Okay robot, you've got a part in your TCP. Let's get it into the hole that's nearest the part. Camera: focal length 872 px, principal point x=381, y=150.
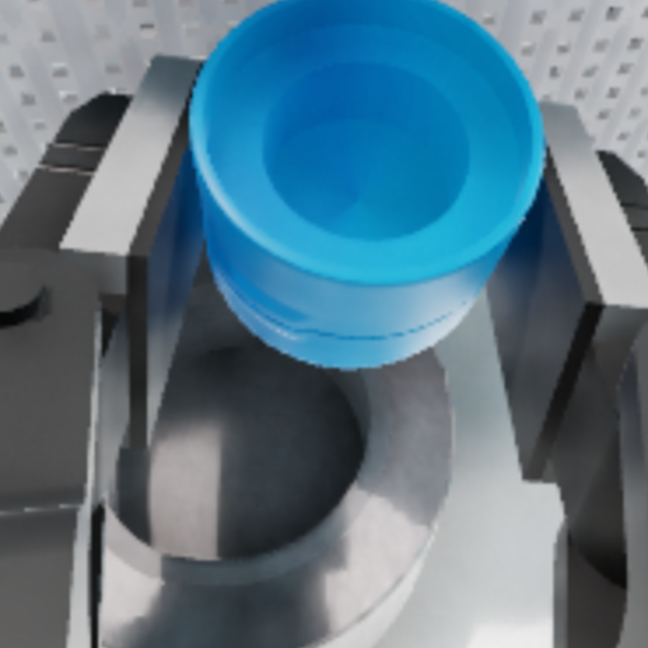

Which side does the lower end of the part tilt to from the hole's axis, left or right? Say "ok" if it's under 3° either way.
ok
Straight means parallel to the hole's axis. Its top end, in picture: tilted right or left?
right
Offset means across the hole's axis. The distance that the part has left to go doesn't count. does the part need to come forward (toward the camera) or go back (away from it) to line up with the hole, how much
forward, 12 mm
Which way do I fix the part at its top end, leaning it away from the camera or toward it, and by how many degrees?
Away from the camera, 7°
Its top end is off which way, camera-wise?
Toward the camera.
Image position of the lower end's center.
x=350, y=235
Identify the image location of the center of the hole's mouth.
x=234, y=416
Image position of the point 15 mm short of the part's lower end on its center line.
x=363, y=169
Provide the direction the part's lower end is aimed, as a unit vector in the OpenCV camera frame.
[-0.12, 0.54, 0.84]
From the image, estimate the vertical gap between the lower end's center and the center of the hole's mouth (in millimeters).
22 mm
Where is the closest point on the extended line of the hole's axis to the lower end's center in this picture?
x=221, y=333
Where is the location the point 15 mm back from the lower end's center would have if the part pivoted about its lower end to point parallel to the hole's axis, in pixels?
x=356, y=154
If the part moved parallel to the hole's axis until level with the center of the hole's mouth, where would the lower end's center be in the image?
x=344, y=326
